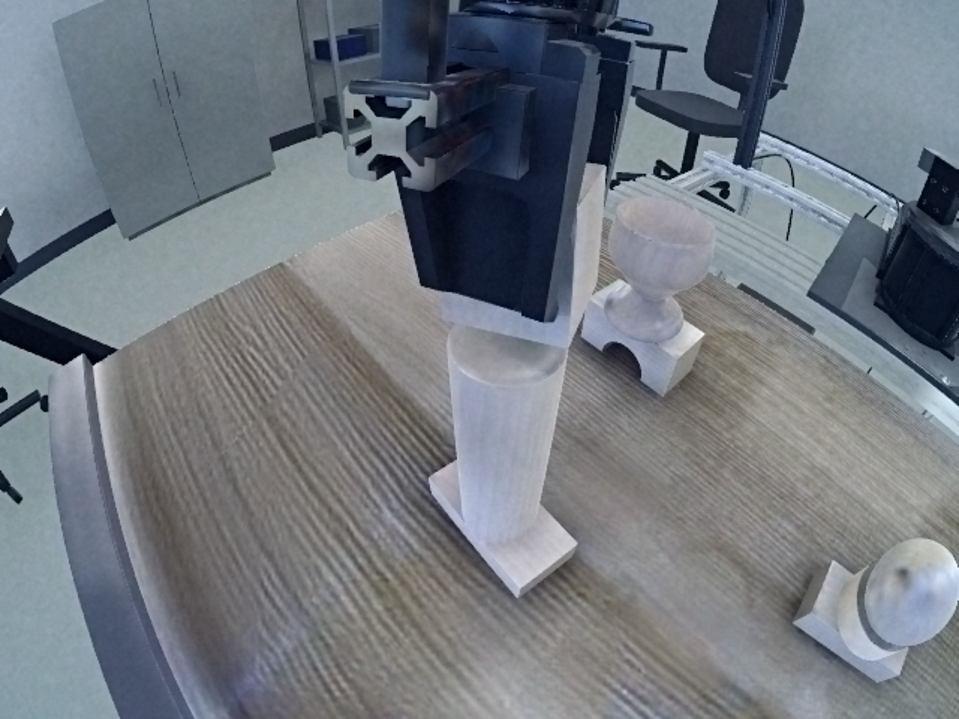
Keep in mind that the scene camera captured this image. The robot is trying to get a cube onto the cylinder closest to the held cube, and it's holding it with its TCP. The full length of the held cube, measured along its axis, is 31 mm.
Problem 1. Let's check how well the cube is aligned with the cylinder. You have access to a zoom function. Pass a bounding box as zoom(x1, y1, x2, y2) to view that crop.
zoom(400, 220, 660, 480)
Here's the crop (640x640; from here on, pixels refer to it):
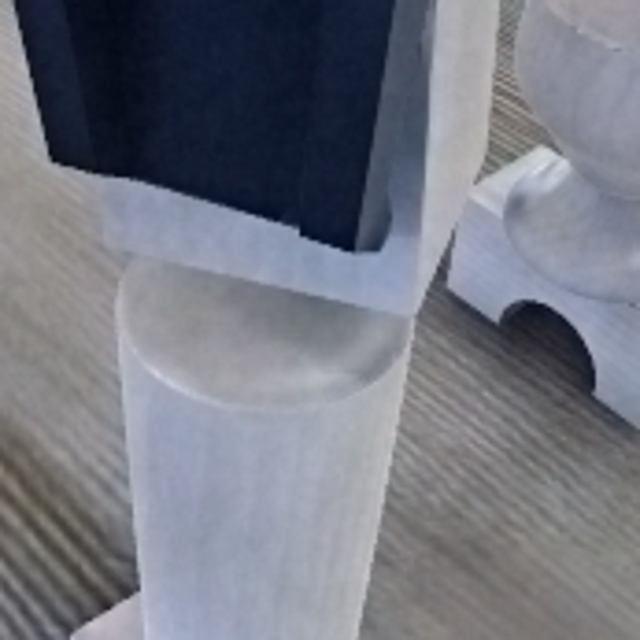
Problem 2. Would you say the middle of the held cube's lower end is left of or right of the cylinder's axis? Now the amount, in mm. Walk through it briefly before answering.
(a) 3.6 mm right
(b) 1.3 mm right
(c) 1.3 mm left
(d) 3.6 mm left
Leading end at (307, 198), cylinder at (265, 295)
Gap along the axis ≈ 8.5 mm
Pushed straight on, it lands at (303, 263)
Its miss has a component of 35.7 px right
Scale that way ≈ 10.03 px/mm
Offset = 35.7 / 10.03 = 3.6 mm
Final answer: a
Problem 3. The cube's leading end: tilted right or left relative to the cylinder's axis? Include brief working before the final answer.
Leading end at (307, 198)
10 mm back along its center line: (308, 107)
If it were straight, that would be at (313, 112)
The difference has a component of 5.1 px left
At about 10.96 px/mm, that's 5.1 / 10.96 = 0.5 mm
Its upper end leans asin(0.5 / 10) = 3° that way, so its leading end points right
Final answer: Right
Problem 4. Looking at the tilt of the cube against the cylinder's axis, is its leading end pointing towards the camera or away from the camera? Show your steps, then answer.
If it were straight, the cube would be seen about 52° from end-on
It's seen about 57° from end-on
Its upper end leans 57 - 52 = 5° away from the camera, so its leading end points towards the camera
Final answer: Towards
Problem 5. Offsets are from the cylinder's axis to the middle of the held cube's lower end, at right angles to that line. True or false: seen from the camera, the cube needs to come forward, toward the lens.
True
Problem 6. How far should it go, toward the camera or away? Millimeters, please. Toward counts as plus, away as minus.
+5.0 mm
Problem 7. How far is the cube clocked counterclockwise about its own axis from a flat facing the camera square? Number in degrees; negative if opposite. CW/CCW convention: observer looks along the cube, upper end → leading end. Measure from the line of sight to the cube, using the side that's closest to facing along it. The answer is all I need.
-20
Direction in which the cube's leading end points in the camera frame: [0.05, 0.76, 0.65]
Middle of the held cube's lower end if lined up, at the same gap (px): (268, 229)
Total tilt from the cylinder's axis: 6°
